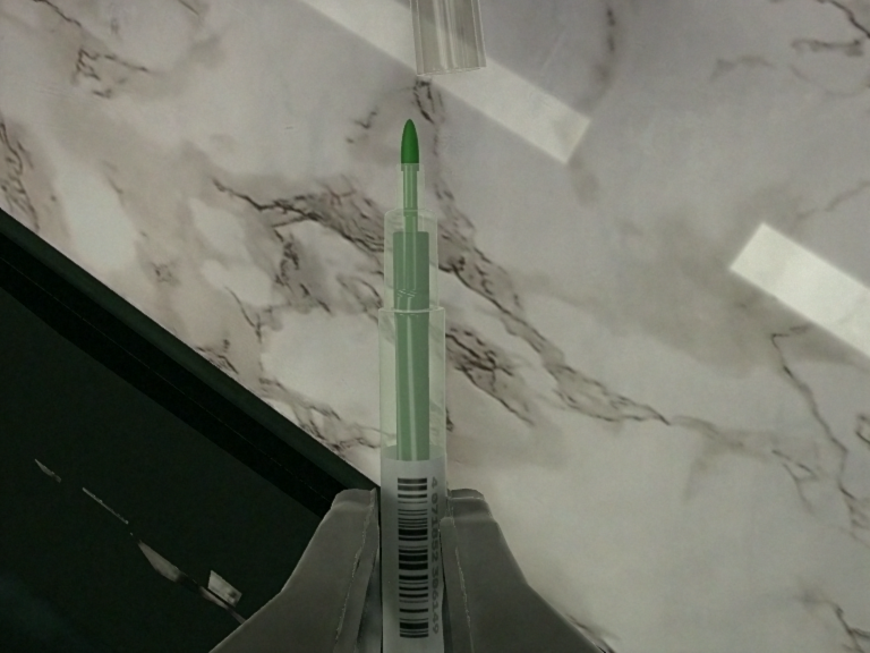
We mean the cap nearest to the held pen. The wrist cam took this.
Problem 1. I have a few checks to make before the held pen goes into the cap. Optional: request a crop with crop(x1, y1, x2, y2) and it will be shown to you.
crop(260, 20, 550, 310)
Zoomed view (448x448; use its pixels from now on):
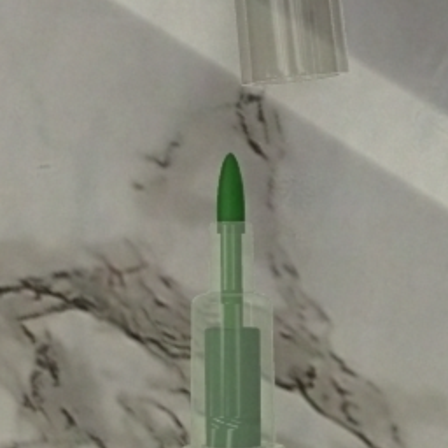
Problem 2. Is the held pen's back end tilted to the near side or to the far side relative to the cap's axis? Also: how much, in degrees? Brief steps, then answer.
If it were straight, the held pen would be seen about 89° from end-on
It's seen about 86° from end-on
Its back end leans 89 - 86 = 3° to the near side, so its leading end points to the far side
=> 3° to the near side
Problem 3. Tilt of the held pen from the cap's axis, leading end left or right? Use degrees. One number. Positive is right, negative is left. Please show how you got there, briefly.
Leading end at (230, 152)
20 mm back along its center line: (232, 372)
If it were straight, that would be at (255, 369)
The difference has a component of 22.8 px left
At about 10.68 px/mm, that's 22.8 / 10.68 = 2.1 mm
Its back end leans asin(2.1 / 20) = 6° that way, so its leading end points right
=> 6
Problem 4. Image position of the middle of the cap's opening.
(295, 79)
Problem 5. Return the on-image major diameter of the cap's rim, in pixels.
88
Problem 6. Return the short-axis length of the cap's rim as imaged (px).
5
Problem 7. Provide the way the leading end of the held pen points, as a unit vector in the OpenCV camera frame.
[-0.01, -0.99, -0.14]
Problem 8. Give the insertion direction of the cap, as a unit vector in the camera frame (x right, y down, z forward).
[-0.11, -0.97, -0.20]
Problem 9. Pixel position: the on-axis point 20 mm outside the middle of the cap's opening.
(318, 287)
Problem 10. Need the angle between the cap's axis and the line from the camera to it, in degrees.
87
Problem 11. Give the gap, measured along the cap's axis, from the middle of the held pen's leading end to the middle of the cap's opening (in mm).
6.2
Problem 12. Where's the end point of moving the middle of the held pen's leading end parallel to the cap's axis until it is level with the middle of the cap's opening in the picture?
(222, 82)
